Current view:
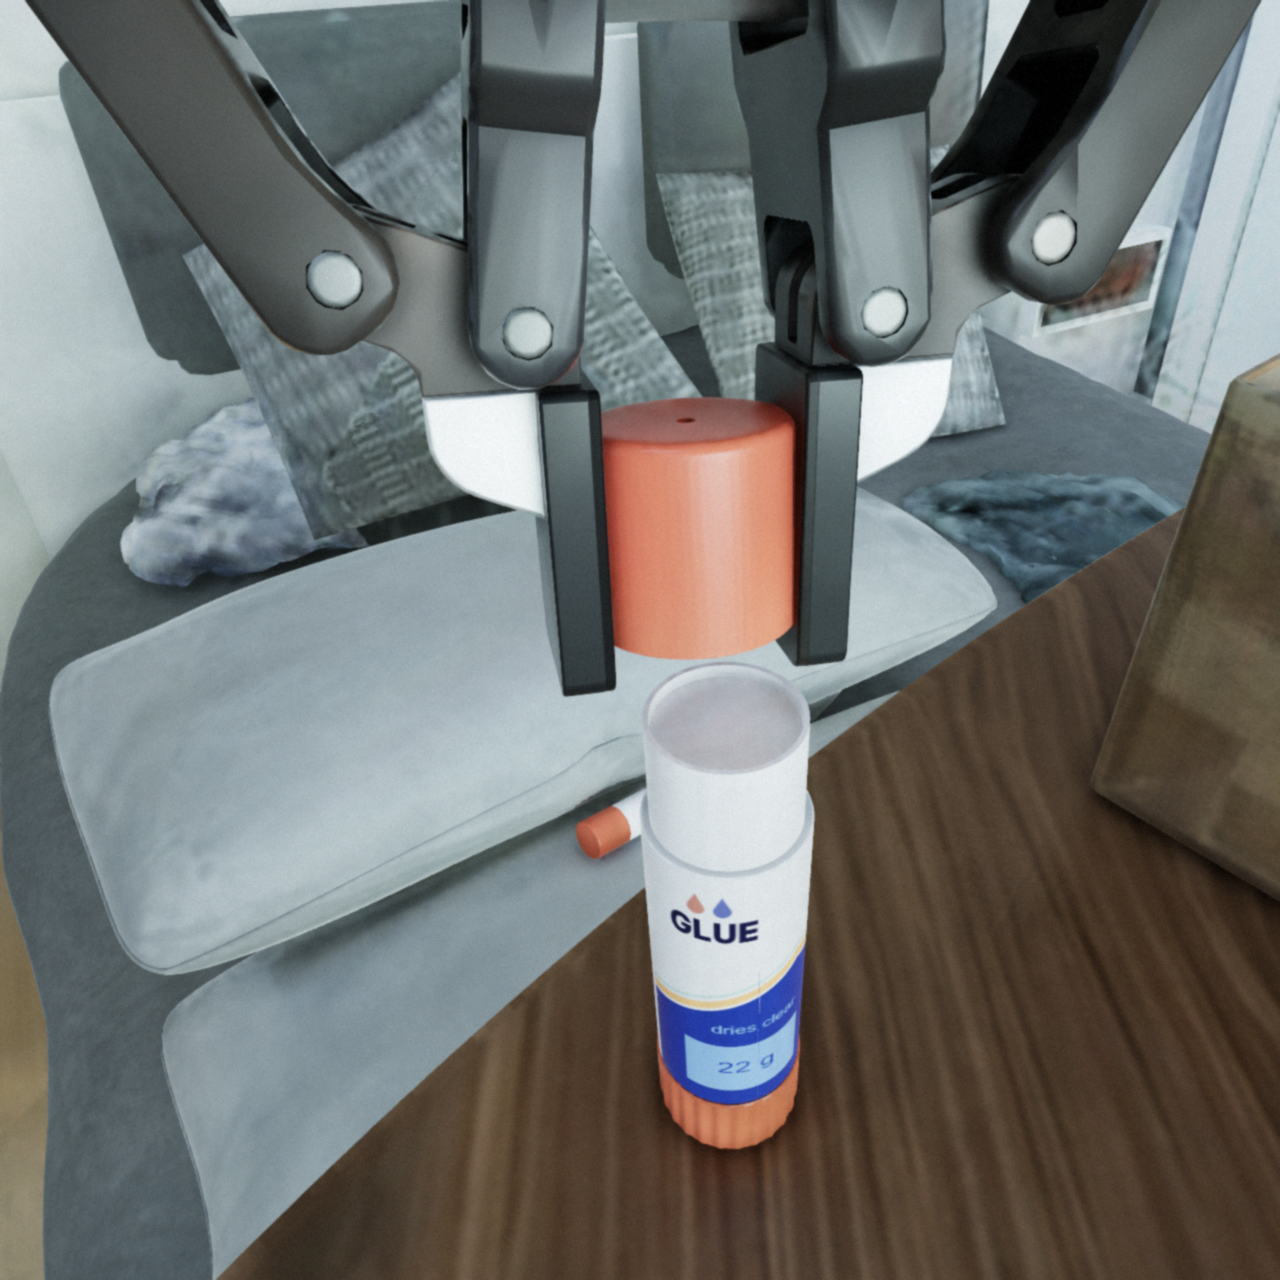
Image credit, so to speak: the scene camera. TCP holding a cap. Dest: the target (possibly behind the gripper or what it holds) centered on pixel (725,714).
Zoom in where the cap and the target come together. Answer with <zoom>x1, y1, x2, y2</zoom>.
<zoom>470, 200, 1120, 850</zoom>
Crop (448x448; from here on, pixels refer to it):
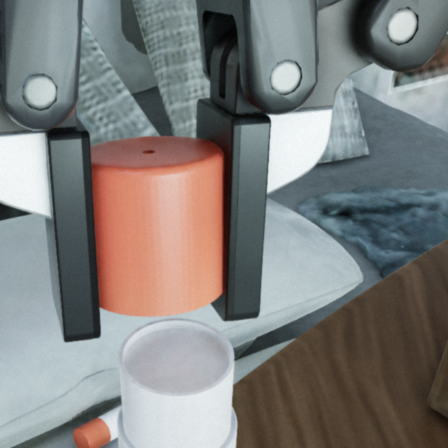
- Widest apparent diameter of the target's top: 116 px
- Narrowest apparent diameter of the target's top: 78 px
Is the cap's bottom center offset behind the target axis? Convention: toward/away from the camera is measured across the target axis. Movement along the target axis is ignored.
Yes
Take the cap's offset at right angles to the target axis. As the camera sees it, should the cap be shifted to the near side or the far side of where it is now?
the near side
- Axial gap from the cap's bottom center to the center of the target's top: 14.6 mm
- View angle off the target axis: 48 degrees
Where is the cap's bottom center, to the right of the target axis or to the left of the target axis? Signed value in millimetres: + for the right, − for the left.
-4.1
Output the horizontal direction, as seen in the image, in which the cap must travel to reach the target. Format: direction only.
right
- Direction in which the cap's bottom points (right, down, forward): [0.06, 0.90, 0.42]
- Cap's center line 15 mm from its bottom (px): (151, 210)
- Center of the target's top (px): (176, 354)
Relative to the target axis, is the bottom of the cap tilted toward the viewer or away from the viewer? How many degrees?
13 degrees toward
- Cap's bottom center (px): (153, 286)
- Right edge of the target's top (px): (234, 353)
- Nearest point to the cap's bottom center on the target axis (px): (175, 296)
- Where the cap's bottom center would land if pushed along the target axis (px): (155, 343)
